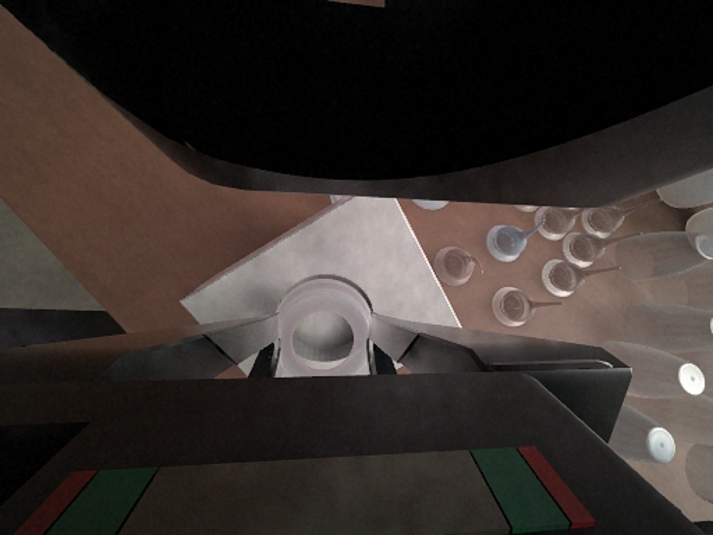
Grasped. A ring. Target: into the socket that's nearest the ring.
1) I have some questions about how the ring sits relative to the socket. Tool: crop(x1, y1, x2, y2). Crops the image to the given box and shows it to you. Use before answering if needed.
crop(230, 240, 420, 430)
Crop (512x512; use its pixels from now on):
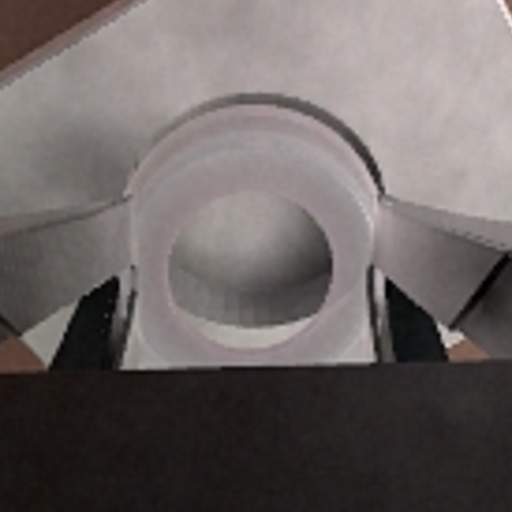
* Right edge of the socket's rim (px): (386, 223)
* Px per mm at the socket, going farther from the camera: 5.0
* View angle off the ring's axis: 17.3 deg
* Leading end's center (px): (253, 234)
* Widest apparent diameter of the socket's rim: 264 px
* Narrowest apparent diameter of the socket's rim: 234 px
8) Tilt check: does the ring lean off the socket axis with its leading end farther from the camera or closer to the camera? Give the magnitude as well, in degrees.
12.8 deg farther
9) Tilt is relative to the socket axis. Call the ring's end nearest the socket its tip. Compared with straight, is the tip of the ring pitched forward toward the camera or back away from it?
The tip is pitched back away from the camera.
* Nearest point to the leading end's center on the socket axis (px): (255, 234)
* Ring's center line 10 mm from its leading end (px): (252, 253)
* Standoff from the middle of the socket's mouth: 6 mm
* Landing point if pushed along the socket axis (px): (255, 216)
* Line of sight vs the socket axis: 28.7 deg
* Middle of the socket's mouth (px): (257, 216)
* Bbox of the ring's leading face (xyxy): [120, 104, 382, 359]
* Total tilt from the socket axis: 12.8 deg
